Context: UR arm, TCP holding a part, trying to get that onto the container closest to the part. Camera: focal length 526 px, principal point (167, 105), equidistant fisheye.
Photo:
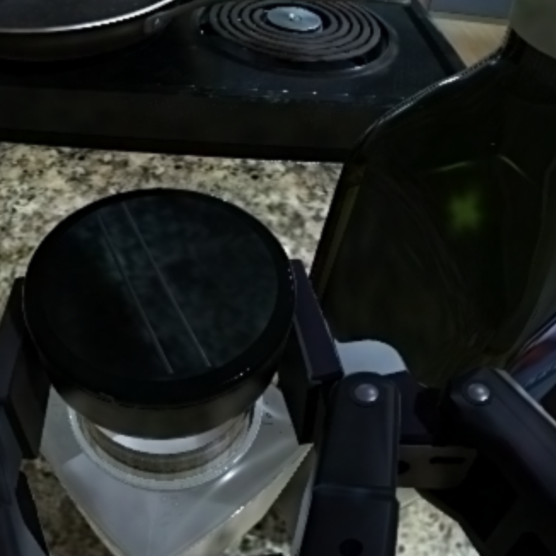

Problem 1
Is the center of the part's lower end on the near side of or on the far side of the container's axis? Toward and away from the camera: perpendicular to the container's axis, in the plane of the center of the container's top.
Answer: near side
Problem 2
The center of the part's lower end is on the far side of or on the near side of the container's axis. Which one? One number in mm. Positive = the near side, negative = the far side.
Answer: 0.9
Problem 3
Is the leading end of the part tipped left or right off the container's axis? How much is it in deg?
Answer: 0 degrees
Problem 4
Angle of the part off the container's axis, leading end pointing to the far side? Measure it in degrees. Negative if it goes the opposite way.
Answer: -1
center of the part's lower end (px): (160, 328)
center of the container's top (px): (164, 373)
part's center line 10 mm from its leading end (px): (159, 303)
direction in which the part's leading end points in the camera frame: [0.01, 0.84, 0.54]
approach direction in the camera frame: [0.02, 0.83, 0.56]
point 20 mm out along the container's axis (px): (162, 334)
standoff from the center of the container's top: 23.9 mm
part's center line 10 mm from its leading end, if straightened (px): (159, 304)
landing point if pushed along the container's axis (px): (163, 376)
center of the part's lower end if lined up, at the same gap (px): (161, 325)
